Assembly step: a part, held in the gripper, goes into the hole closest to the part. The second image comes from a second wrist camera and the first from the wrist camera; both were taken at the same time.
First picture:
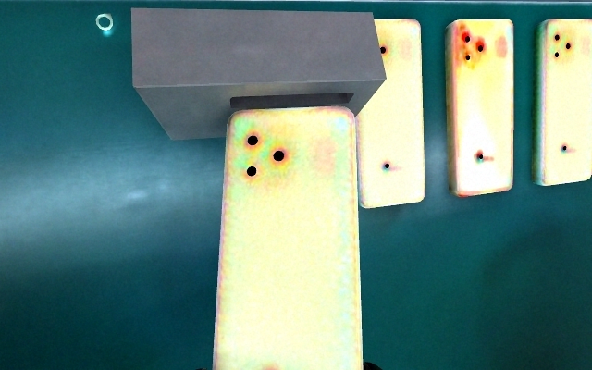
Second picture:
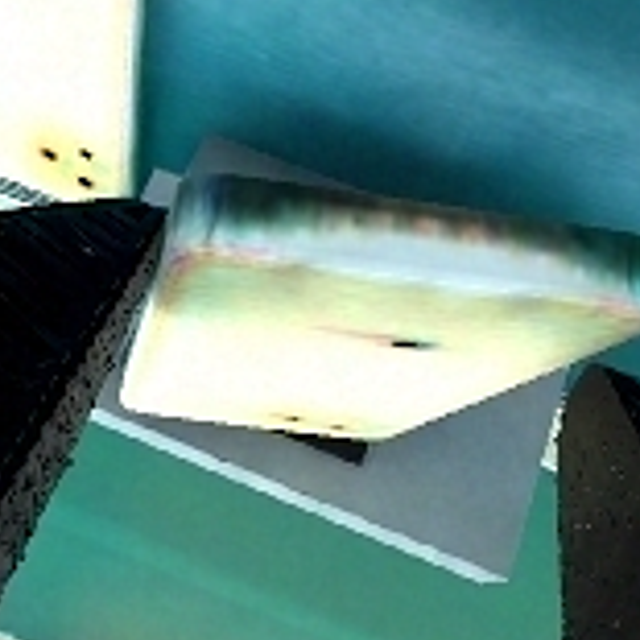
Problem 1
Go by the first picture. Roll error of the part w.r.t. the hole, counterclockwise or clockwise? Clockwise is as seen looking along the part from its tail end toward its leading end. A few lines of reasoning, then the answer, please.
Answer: Across its leading end, its midline runs from [234, 113] to [348, 108]
Matched to the hole, that would run from [231, 105] to [345, 115]
So it's rolled about 16° counterclockwise
=> counterclockwise
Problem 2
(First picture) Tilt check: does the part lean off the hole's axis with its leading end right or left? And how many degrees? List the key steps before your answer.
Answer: Leading end at [290, 110]
50 mm back along its center line: [288, 239]
If it were straight, that would be at [308, 238]
The difference has a component of 19.6 px left
At about 2.76 px/mm, that's 19.6 / 2.76 = 7.1 mm
Its tail end leans asin(7.1 / 50) = 8° that way, so its leading end points right
=> right, 8 deg
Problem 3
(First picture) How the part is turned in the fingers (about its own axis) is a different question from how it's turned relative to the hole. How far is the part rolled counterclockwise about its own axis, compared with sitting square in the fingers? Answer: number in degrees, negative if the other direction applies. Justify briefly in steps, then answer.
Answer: Across its leading end, its midline runs from [234, 113] to [348, 108]
Square in the fingers, that would run from [232, 107] to [346, 113]
So it's rolled about 12° counterclockwise
=> +12
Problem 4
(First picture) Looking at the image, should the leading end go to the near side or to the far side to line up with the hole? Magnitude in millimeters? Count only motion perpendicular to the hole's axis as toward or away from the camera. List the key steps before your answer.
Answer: Leading end at [290, 110], hole at [293, 100]
Gap along the axis ≈ 5.5 mm
Pushed straight in, it lands at [288, 98]
Its miss has a component of 2.8 px to the near side
Scale that way ≈ 1.22 px/mm
Offset = 2.8 / 1.22 = 2.3 mm
=> far side, 2.3 mm
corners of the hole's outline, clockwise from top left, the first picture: [229, 97], [355, 92], [348, 103], [230, 108]
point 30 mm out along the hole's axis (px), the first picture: [303, 171]
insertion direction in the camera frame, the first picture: [-0.13, -0.97, 0.20]
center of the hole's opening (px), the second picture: [248, 394]
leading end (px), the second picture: [255, 404]
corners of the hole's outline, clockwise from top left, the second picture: [136, 323], [381, 422], [365, 469], [117, 367]
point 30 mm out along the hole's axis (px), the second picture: [247, 367]
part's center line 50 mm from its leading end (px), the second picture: [303, 363]
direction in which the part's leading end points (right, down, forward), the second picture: [-0.18, 0.41, 0.90]
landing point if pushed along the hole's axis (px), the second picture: [255, 408]
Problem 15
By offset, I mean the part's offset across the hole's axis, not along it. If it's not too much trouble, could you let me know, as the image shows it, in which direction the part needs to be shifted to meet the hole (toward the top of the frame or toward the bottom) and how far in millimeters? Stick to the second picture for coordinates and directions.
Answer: Toward the top of the frame, 2.6 mm
